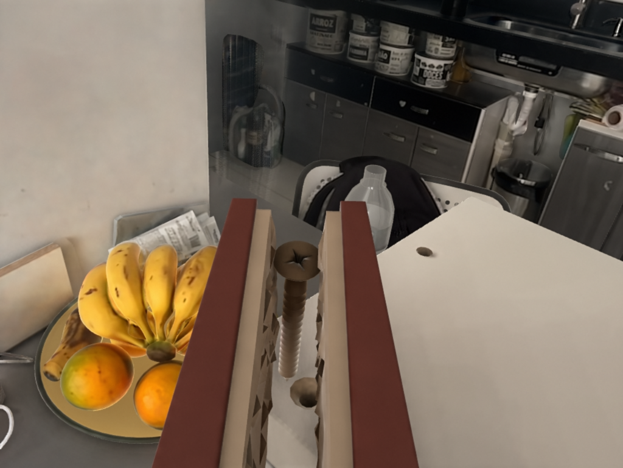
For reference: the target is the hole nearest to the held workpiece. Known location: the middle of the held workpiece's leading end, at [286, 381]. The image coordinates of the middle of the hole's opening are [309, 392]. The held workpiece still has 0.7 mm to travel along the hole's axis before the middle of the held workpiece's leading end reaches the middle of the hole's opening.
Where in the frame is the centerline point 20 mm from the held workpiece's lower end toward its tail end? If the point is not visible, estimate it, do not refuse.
[292, 324]
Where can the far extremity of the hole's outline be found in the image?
[310, 379]
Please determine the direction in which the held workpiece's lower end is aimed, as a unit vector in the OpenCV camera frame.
[-0.08, 0.69, 0.72]
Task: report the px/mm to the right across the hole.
5.2
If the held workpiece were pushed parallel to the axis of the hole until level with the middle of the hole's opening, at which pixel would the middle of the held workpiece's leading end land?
[286, 384]
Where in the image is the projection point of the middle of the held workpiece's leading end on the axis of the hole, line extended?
[309, 390]
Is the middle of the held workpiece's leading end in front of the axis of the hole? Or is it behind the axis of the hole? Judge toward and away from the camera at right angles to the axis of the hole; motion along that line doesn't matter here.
behind
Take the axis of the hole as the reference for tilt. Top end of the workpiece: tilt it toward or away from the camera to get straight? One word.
away
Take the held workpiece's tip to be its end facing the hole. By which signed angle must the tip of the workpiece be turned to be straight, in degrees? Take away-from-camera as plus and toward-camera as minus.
-13°
